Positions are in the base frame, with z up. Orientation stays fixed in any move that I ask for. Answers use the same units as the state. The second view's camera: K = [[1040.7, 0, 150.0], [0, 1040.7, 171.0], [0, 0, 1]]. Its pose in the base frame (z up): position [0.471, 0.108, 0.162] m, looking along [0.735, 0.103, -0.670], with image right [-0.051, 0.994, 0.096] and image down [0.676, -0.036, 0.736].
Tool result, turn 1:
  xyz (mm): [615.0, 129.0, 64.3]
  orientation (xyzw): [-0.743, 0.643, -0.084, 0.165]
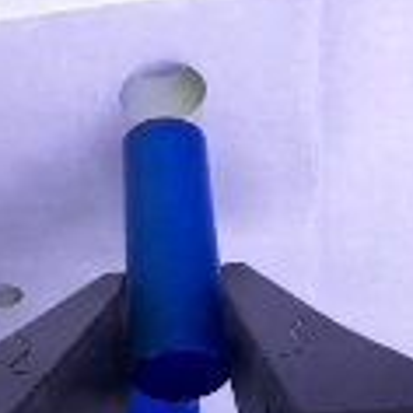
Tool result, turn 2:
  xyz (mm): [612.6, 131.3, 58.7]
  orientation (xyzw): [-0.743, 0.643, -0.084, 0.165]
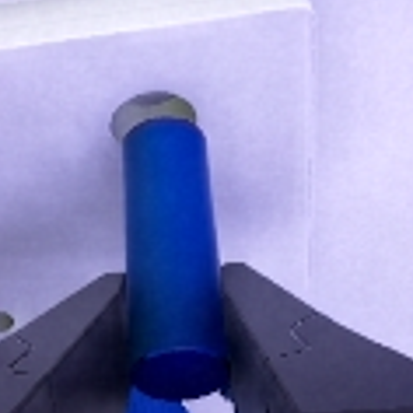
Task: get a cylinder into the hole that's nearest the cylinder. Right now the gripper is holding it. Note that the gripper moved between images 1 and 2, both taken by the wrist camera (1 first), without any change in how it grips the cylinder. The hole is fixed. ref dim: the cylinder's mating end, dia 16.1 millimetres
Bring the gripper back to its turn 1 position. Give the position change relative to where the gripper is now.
[2.4, -2.3, 5.6]
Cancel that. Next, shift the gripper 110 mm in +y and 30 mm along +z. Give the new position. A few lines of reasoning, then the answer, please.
Now at [612.6, 131.3, 58.7]
Move by [0.0, 110.0, 30.0]
x: 612.6 + 0.0 = 612.6
y: 131.3 + 110.0 = 241.3
z: 58.7 + 30.0 = 88.7
Final answer: [612.6, 241.3, 88.7]
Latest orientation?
[-0.743, 0.643, -0.084, 0.165]
